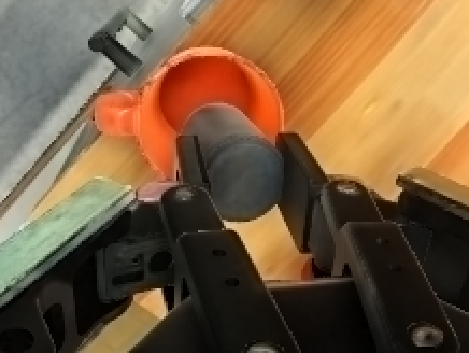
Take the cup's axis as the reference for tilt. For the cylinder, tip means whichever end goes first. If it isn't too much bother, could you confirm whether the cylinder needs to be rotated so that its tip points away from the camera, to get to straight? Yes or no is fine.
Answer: No

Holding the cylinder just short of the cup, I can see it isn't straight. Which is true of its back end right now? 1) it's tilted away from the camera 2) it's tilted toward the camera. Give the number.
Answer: 2

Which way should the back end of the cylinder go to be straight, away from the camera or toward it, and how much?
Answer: Away from the camera, 5.0 degrees.

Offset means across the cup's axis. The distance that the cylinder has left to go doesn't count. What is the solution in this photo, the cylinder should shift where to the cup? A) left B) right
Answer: A

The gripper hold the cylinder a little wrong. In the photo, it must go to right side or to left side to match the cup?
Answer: Left side

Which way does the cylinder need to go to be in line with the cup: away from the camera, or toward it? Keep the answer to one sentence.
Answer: It needs to go toward the camera.

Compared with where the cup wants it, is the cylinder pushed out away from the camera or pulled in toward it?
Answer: Pushed out

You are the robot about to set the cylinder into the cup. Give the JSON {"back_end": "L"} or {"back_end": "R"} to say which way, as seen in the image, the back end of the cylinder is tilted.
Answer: {"back_end": "R"}
